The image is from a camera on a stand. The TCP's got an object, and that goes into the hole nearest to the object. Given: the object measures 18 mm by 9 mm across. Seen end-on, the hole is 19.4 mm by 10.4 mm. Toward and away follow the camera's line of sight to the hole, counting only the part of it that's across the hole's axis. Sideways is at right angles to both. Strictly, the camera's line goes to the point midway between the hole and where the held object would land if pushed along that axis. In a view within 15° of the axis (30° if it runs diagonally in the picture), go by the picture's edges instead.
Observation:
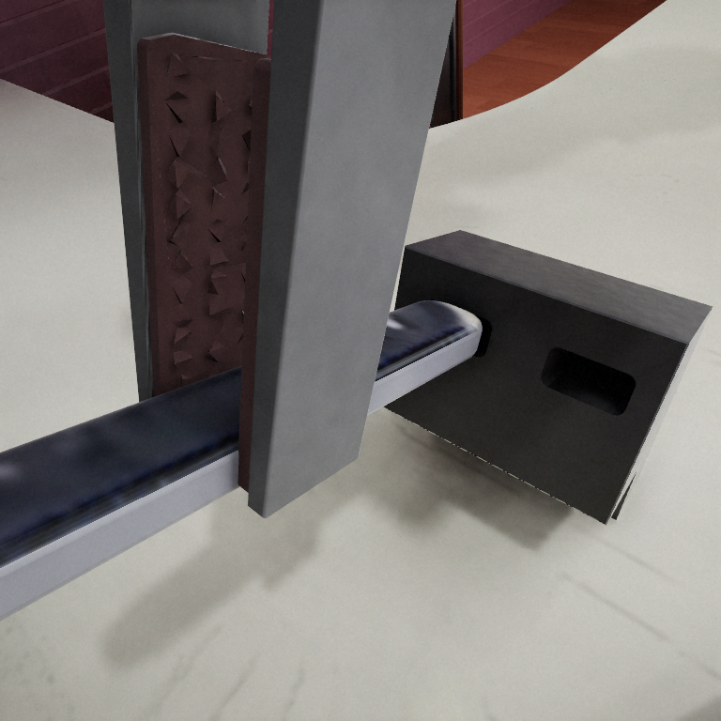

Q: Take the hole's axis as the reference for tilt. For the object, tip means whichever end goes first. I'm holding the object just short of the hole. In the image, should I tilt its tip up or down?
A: Up
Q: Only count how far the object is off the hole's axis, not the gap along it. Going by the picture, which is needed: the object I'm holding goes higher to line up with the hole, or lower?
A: lower
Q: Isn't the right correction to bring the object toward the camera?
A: No
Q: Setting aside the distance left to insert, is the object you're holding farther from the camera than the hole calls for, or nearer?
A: Nearer
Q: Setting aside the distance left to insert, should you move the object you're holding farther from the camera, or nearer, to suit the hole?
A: Farther
